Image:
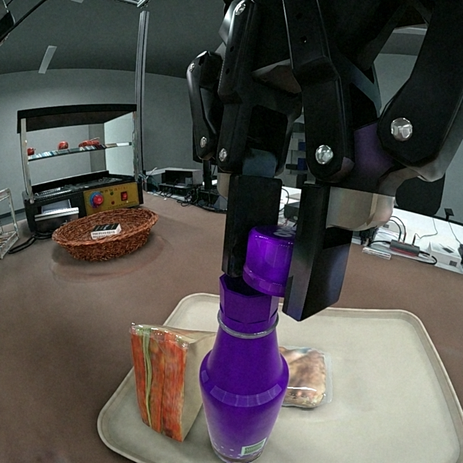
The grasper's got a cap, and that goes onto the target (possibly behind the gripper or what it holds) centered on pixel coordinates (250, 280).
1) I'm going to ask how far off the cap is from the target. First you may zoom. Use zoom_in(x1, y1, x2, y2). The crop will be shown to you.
zoom_in(180, 160, 400, 380)
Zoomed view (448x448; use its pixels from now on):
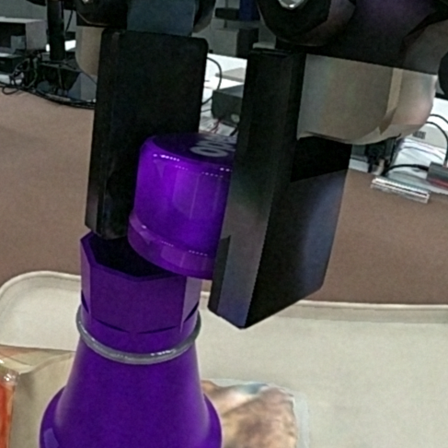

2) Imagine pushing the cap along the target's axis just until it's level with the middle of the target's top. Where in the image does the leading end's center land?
(206, 259)

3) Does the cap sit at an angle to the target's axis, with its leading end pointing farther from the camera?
no

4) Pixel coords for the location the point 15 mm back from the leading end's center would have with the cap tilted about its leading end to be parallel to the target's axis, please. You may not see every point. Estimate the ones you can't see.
(217, 165)

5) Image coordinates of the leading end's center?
(208, 242)

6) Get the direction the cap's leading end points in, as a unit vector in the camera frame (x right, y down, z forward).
[-0.09, 0.97, 0.22]

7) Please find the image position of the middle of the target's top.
(143, 244)

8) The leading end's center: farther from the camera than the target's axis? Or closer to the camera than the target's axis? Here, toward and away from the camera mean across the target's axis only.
closer

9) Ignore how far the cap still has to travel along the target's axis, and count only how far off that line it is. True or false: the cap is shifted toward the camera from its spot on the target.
True
